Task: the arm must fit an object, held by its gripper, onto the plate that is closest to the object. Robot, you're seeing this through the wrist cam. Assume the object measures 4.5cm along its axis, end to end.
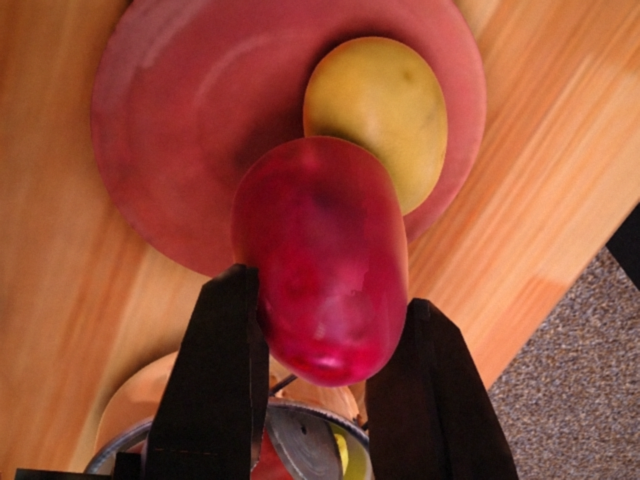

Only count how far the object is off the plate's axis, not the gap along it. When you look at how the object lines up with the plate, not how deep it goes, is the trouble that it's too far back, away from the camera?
Yes
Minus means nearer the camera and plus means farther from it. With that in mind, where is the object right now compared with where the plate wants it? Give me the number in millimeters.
+4.9 mm
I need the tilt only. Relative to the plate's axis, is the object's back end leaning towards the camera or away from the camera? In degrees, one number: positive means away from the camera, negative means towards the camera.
1
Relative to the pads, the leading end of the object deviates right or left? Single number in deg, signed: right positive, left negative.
0
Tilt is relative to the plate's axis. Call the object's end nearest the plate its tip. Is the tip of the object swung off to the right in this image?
Yes.
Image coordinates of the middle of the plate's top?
(293, 133)
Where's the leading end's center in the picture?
(310, 213)
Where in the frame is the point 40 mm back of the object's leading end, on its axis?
(332, 344)
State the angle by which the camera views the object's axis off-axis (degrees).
37 deg
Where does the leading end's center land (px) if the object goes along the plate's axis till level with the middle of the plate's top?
(295, 150)
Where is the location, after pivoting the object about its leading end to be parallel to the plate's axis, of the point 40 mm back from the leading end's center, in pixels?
(339, 341)
